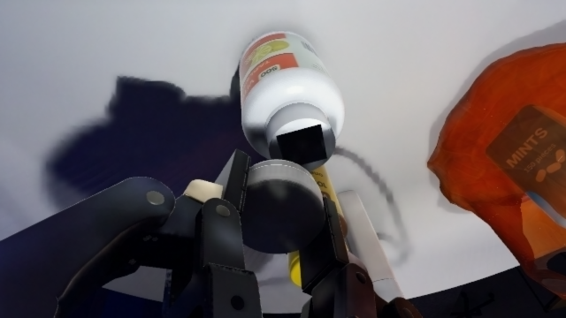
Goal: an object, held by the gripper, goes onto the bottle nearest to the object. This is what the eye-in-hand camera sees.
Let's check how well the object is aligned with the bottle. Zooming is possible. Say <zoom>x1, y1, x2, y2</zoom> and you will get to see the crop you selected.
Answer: <zoom>140, 40, 360, 260</zoom>
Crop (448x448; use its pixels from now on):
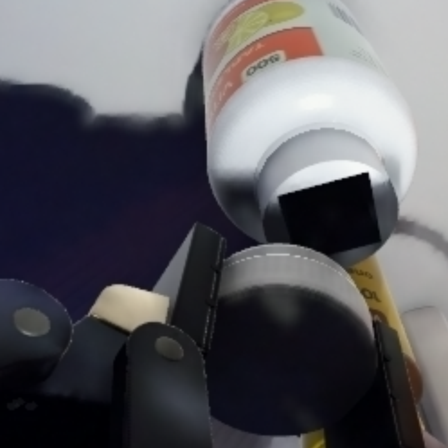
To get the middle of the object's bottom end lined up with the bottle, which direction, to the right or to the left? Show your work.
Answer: Leading end at (279, 315), bottle at (331, 219)
Gap along the axis ≈ 17.7 mm
Pushed straight on, it lands at (271, 263)
Its miss has a component of 68.4 px to the left
Scale that way ≈ 4.22 px/mm
Offset = 68.4 / 4.22 = 16.2 mm
=> right
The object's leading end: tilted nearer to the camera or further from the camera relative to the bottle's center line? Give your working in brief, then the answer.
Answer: Leading end at (279, 315)
10 mm back along its center line: (278, 344)
If it were straight, that would be at (285, 349)
The difference has a component of 5.7 px nearer to the camera
At about 3.26 px/mm, that's 5.7 / 3.26 = 1.7 mm
Its rear end leans asin(1.7 / 10) = 10° that way, so its leading end points further from the camera
=> further
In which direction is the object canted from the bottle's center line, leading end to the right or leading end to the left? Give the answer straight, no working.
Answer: right
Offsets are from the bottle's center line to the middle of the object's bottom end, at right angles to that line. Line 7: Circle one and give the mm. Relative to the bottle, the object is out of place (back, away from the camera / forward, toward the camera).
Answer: Back, away from the camera, 8.8 mm
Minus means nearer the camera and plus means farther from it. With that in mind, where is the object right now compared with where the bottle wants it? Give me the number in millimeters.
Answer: +8.8 mm
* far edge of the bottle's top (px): (340, 270)
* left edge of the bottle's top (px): (263, 235)
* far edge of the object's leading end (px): (294, 376)
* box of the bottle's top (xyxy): [262, 160, 398, 271]
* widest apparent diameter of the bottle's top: 139 px
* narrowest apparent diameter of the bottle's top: 108 px
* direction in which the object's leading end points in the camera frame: [0.00, -0.50, 0.87]
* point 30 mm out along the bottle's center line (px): (359, 311)
